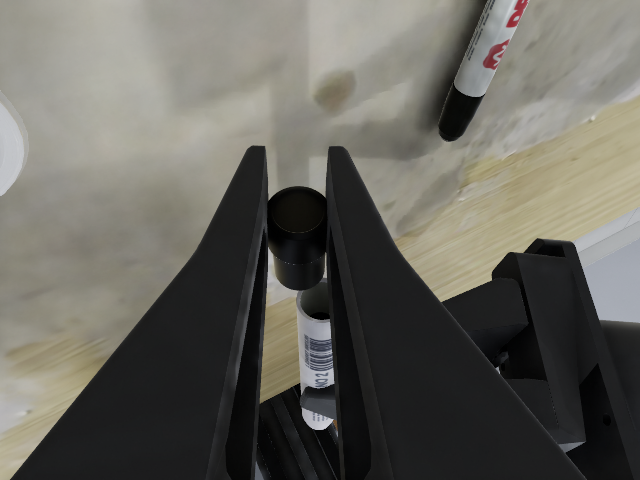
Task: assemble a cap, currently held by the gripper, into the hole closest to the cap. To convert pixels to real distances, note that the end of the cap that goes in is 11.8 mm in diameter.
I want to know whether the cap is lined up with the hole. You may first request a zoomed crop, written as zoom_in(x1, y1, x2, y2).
zoom_in(160, 200, 400, 440)
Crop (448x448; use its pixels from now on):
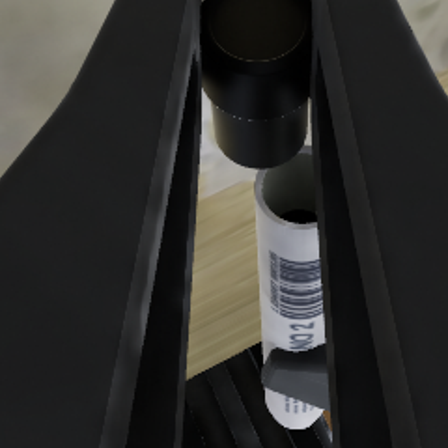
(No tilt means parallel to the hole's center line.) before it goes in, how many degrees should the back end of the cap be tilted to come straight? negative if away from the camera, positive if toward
-2°
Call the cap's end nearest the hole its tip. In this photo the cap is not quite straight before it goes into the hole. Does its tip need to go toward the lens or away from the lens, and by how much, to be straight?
Toward the lens, 2°
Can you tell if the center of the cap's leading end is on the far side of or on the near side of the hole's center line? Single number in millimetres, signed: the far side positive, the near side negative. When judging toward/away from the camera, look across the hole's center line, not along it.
-3.8
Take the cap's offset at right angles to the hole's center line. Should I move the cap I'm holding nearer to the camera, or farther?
I should move it farther.
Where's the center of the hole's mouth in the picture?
(302, 185)
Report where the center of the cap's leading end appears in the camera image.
(260, 129)
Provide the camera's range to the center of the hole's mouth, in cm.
15.3 cm
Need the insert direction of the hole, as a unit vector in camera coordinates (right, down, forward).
[-0.01, 0.56, 0.83]
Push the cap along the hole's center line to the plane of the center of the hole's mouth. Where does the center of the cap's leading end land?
(263, 209)
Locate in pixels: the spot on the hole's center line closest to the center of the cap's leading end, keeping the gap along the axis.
(304, 104)
